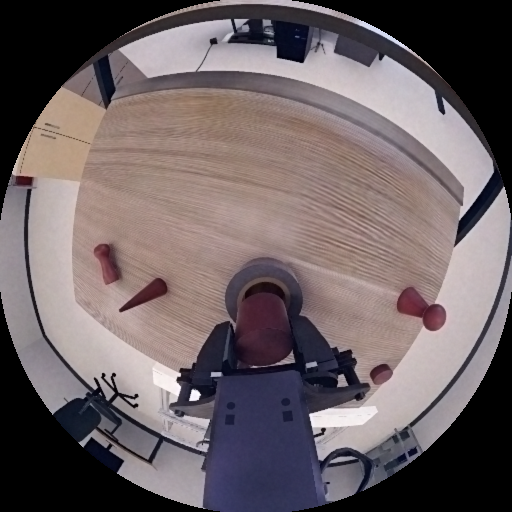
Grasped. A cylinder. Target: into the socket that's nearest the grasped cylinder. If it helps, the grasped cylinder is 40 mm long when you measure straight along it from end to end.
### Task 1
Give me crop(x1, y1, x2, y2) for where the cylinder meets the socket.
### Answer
crop(210, 260, 320, 370)
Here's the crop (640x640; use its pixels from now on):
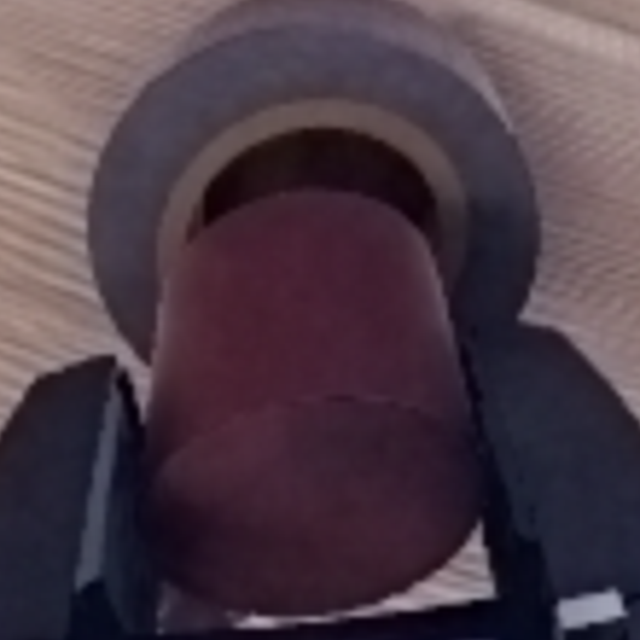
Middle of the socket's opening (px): [310, 249]
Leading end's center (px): [297, 305]
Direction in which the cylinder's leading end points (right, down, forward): [-0.01, -0.34, 0.94]
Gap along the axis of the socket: 15.0 mm
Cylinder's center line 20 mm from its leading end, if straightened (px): [286, 380]
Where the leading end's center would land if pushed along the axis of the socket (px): [303, 260]
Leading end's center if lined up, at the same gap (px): [305, 294]

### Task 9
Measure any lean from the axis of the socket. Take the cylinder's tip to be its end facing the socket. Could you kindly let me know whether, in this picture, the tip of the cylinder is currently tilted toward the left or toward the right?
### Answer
The tip is tilted toward the left.

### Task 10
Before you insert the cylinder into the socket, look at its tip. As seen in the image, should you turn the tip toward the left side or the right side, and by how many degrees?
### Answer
The right side, 6.8 degrees

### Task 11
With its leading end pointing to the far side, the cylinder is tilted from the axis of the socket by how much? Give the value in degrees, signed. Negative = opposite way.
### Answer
-9.3

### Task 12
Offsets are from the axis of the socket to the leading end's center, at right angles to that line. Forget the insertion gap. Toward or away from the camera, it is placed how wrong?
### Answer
Too far away from the camera

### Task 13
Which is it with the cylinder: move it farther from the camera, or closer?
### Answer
Move it closer to the camera, 1.9 mm.
